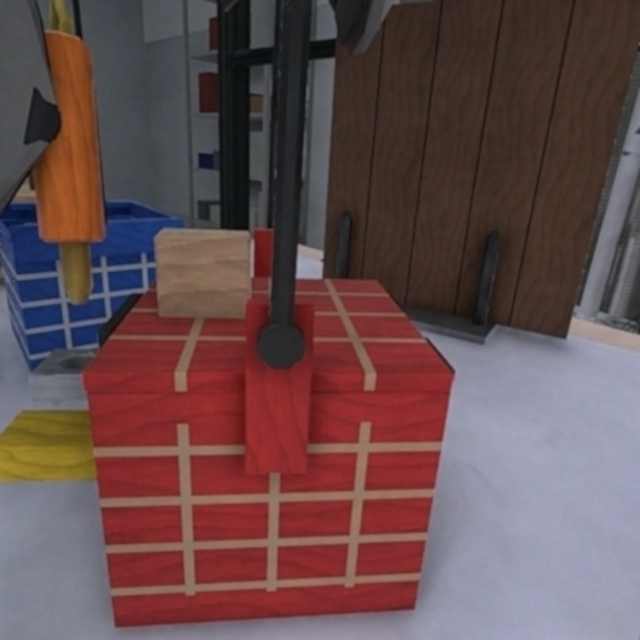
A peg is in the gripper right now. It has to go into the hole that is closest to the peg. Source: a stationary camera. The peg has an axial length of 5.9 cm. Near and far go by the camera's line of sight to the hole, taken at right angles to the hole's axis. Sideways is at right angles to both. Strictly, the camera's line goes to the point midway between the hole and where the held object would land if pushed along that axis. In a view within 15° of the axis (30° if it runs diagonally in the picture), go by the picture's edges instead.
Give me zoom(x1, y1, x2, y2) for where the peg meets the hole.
zoom(0, 160, 290, 450)
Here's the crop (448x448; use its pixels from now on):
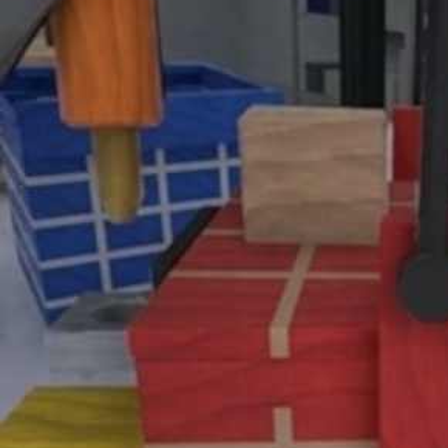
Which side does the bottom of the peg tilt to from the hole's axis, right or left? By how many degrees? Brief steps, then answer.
Bottom at (123, 221)
30 mm back along its center line: (105, 25)
If it were straight, that would be at (100, 24)
The difference has a component of 5.4 px right
At about 7.6 px/mm, that's 5.4 / 7.6 = 0.7 mm
Its top leans asin(0.7 / 30) = 1° that way, so its bottom points left
=> 1 degree left
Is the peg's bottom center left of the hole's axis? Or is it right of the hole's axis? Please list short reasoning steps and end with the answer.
Bottom at (123, 221), hole at (122, 310)
Gap along the axis ≈ 15.4 mm
Pushed straight in, it lands at (133, 310)
Its miss has a component of 11.3 px right
Scale that way ≈ 6.77 px/mm
Offset = 11.3 / 6.77 = 1.7 mm
=> right
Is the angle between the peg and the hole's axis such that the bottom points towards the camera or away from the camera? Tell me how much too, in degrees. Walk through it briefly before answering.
If it were straight, the peg would be seen about 73° from end-on
It's seen about 82° from end-on
Its top leans 82 - 73 = 9° away from the camera, so its bottom points towards the camera
=> 9 degrees towards
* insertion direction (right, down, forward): [-0.06, 0.94, 0.34]
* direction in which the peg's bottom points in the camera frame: [0.00, 0.98, 0.19]
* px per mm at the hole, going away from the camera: 2.4
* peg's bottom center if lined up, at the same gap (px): (111, 221)
